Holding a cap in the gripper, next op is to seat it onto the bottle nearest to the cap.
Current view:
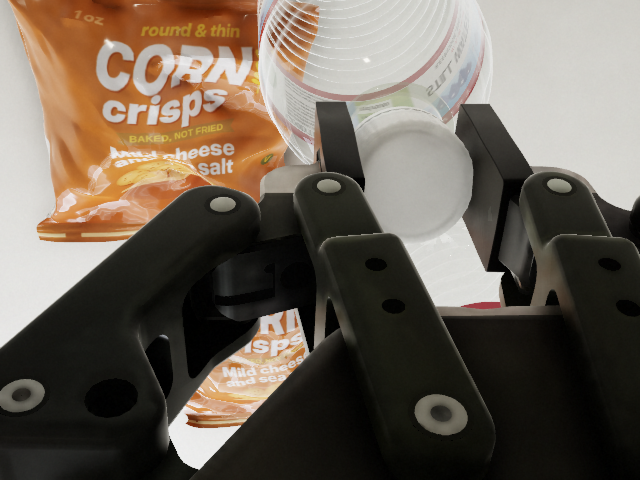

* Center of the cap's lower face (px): (400, 167)
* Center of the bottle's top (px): (394, 140)
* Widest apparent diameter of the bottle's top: 124 px
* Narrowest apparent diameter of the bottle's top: 102 px
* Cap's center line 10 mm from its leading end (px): (408, 179)
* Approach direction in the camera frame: [-0.08, -0.64, 0.76]
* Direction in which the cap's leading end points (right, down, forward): [-0.06, -0.35, 0.93]
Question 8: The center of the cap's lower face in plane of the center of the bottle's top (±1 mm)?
No
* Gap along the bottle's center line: 11.7 mm
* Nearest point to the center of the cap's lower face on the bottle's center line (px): (402, 167)
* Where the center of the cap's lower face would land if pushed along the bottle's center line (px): (392, 140)
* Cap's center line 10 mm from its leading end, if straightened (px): (407, 193)
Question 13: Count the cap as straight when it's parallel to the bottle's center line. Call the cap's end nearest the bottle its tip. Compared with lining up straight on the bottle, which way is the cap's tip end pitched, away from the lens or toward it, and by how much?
Away from the lens, 19°
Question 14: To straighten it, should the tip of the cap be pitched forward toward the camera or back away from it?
The tip should be pitched forward toward the camera.
